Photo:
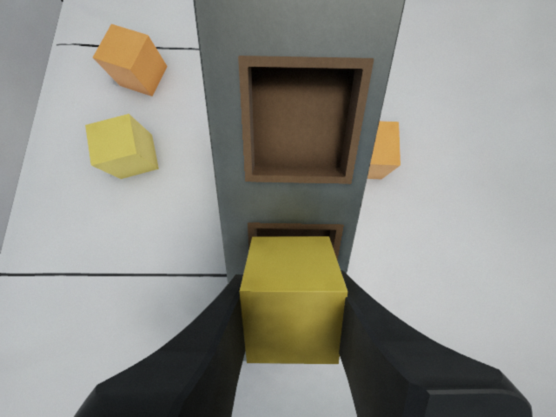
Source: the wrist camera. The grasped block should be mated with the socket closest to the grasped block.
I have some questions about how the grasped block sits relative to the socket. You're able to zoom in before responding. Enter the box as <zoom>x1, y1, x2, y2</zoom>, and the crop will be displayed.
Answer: <zoom>160, 170, 380, 390</zoom>
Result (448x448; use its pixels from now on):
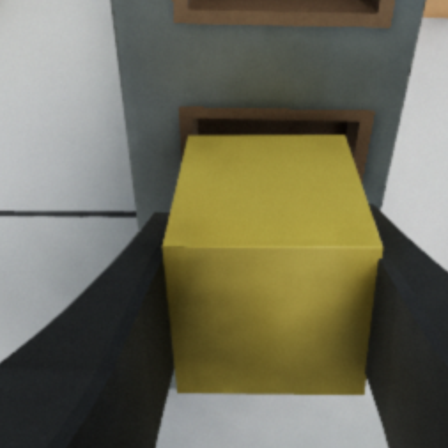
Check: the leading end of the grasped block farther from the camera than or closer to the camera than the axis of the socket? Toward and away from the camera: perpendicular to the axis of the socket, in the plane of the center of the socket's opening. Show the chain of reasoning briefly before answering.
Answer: Leading end at [265, 199], socket at [272, 183]
Gap along the axis ≈ 8.5 mm
Pushed straight in, it lands at [264, 178]
Its miss has a component of 5.9 px closer to the camera
Scale that way ≈ 2.67 px/mm
Offset = 5.9 / 2.67 = 2.2 mm
Final answer: Closer
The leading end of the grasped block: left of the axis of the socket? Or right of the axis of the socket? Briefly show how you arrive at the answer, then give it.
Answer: Leading end at [265, 199], socket at [272, 183]
Gap along the axis ≈ 8.5 mm
Pushed straight in, it lands at [264, 178]
Its miss has a component of 6.8 px left
Scale that way ≈ 3.51 px/mm
Offset = 6.8 / 3.51 = 1.9 mm
Final answer: Left
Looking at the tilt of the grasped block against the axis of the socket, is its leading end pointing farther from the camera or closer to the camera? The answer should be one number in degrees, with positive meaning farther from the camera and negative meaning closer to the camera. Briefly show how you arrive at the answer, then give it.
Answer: Leading end at [265, 199]
30 mm back along its center line: [269, 287]
If it were straight, that would be at [270, 298]
The difference has a component of 10.1 px closer to the camera
At about 3.02 px/mm, that's 10.1 / 3.02 = 3.3 mm
Its back end leans asin(3.3 / 30) = 6° that way, so its leading end points farther from the camera
Final answer: 6
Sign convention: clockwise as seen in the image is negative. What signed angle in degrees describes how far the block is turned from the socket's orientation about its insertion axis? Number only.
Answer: 2
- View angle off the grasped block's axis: 37 degrees
